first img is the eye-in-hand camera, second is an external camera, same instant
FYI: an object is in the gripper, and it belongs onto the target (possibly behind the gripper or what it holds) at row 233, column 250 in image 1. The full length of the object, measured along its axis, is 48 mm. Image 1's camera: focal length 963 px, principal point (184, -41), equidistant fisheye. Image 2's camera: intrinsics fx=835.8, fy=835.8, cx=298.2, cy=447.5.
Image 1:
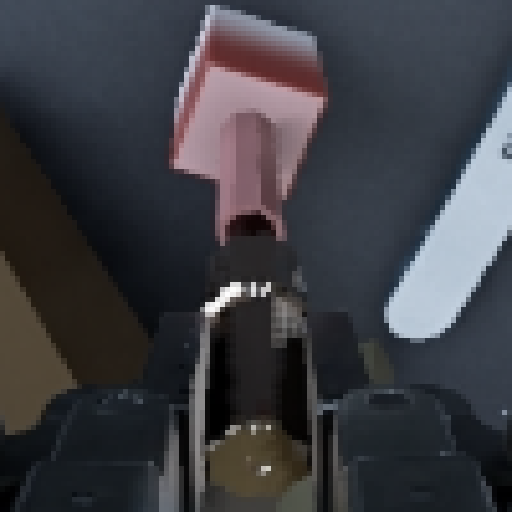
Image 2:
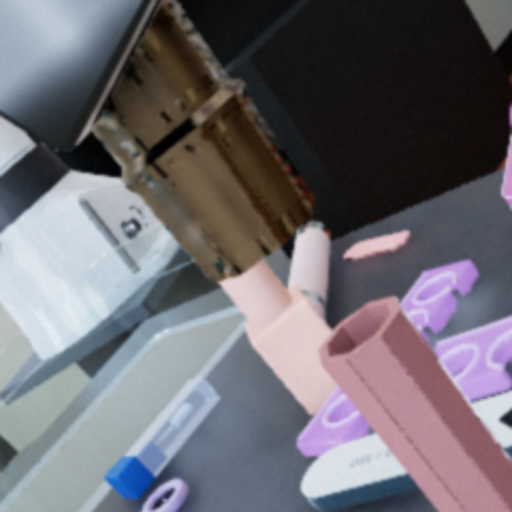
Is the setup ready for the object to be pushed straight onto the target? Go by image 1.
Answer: Not yet. Move the object 0.5 mm to the left and 2.8 mm further from the camera. Then slide it straight on.

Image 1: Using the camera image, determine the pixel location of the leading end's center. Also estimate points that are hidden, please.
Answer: (254, 270)

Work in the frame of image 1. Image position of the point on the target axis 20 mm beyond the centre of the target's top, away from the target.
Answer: (252, 293)

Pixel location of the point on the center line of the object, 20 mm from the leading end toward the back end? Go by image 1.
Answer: (256, 340)

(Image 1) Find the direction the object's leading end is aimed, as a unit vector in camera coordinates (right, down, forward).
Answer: [0.05, -0.29, 0.96]

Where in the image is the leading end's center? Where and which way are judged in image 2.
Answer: (263, 240)

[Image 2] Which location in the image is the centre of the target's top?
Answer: (358, 329)

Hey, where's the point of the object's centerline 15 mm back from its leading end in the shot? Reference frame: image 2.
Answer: (187, 138)

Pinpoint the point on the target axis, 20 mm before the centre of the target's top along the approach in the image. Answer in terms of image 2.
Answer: (265, 207)

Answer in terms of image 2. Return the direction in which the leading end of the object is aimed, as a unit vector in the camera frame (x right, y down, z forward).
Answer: [0.58, 0.70, 0.42]

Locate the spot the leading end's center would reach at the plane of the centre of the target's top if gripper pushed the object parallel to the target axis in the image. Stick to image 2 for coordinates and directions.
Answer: (340, 339)

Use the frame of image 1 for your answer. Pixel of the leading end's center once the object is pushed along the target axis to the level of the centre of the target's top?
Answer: (253, 221)

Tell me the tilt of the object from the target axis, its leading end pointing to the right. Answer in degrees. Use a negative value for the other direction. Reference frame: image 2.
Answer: -1
